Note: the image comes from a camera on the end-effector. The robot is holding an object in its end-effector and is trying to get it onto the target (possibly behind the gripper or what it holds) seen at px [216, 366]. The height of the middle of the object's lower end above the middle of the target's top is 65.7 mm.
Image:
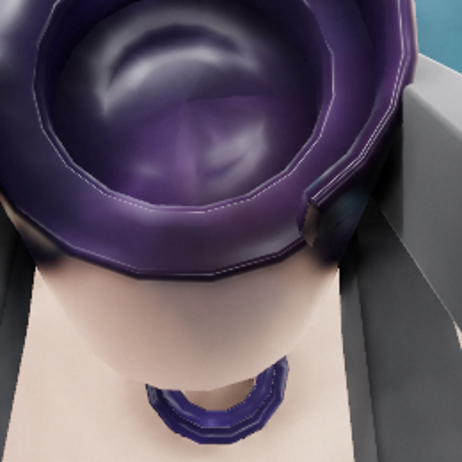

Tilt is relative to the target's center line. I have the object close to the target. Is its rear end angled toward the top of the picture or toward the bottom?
Top

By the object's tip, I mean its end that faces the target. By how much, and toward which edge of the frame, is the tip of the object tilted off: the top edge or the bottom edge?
5° toward the bottom edge

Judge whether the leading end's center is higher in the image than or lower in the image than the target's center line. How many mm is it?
5.4 mm higher

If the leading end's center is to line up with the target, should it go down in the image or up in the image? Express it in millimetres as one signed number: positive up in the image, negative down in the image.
-5.4
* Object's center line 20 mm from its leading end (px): (188, 185)
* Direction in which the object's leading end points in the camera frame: [-0.03, 0.37, 0.93]
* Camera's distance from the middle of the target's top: 17.6 cm
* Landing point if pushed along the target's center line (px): (195, 334)
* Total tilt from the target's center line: 5°
